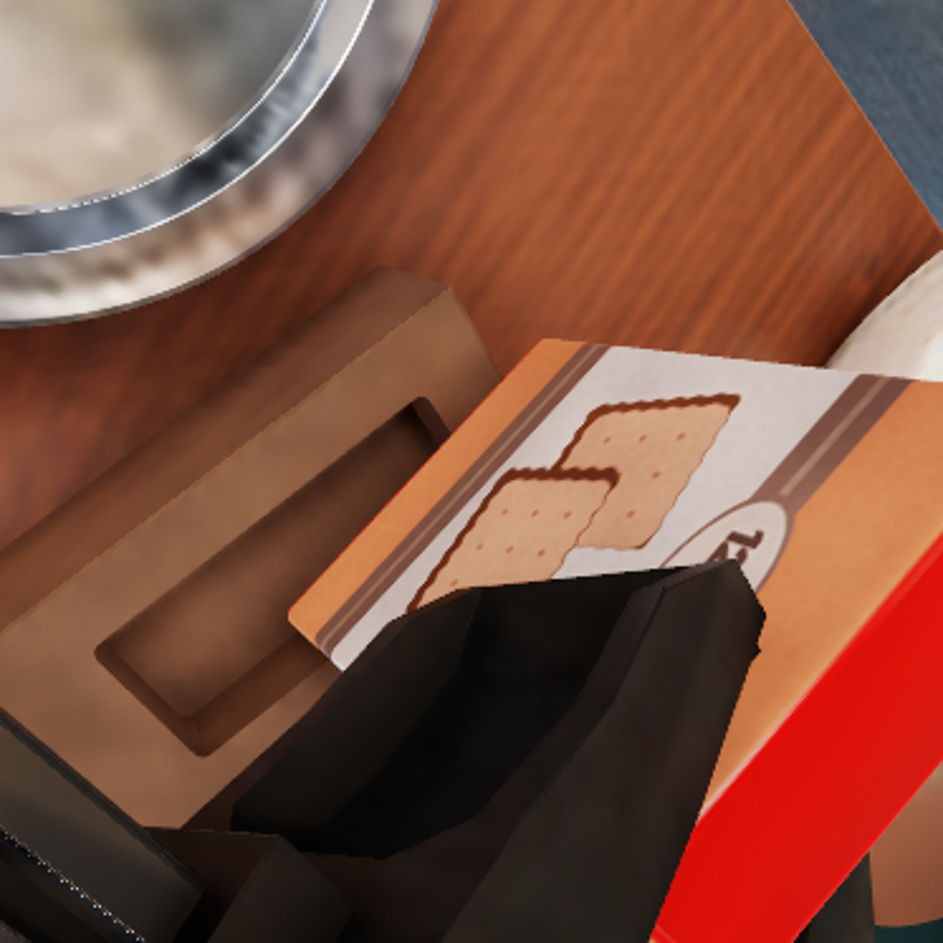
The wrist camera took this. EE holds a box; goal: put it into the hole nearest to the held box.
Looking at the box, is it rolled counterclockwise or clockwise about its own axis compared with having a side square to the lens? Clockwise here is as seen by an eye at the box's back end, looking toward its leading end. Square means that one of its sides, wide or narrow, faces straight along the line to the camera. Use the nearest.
Clockwise
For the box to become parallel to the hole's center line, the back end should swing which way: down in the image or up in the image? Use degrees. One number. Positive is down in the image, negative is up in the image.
6
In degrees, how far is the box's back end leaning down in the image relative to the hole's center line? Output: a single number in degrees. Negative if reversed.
-6
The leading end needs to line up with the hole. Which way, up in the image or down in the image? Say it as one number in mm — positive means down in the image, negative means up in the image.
7.1
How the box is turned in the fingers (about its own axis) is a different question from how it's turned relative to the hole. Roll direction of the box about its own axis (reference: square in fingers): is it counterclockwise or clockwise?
Counterclockwise
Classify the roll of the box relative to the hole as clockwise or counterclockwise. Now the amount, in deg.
7 degrees counterclockwise
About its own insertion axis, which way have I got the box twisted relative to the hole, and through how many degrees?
Counterclockwise, through 7 degrees.
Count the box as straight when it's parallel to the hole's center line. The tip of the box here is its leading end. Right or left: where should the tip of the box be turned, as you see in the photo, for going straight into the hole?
right
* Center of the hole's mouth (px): [310, 581]
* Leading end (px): [455, 518]
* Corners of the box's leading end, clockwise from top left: [539, 333], [613, 433], [374, 696], [279, 612]
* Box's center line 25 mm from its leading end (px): [553, 562]
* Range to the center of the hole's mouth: 13.9 cm
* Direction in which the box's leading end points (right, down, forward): [-0.46, -0.30, 0.83]
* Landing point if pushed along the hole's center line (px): [443, 508]
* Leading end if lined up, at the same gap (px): [319, 593]
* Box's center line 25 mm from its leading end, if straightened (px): [544, 585]
